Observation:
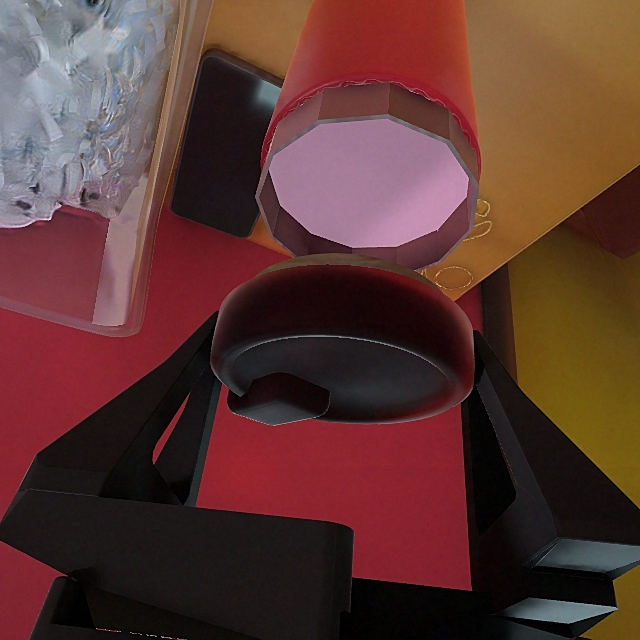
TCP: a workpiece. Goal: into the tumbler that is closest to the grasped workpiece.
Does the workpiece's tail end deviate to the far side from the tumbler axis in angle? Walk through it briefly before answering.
If it were straight, the workpiece would be seen about 57° from end-on
It's seen about 61° from end-on
Its tail end leans 61 - 57 = 4° to the far side, so its leading end points to the near side
Answer: yes

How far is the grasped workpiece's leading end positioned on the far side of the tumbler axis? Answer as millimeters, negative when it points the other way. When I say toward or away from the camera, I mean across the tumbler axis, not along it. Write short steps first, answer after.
Leading end at [344, 315], tumbler at [364, 213]
Gap along the axis ≈ 32.1 mm
Pushed straight in, it lands at [351, 246]
Its miss has a component of 34.1 px to the far side
Scale that way ≈ 1.9 px/mm
Offset = 34.1 / 1.9 = 17.9 mm
Answer: 17.9
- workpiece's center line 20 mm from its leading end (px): [339, 368]
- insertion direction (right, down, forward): [0.11, -0.84, 0.53]
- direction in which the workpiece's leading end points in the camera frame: [0.11, -0.88, 0.47]
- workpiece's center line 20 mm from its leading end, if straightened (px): [339, 366]
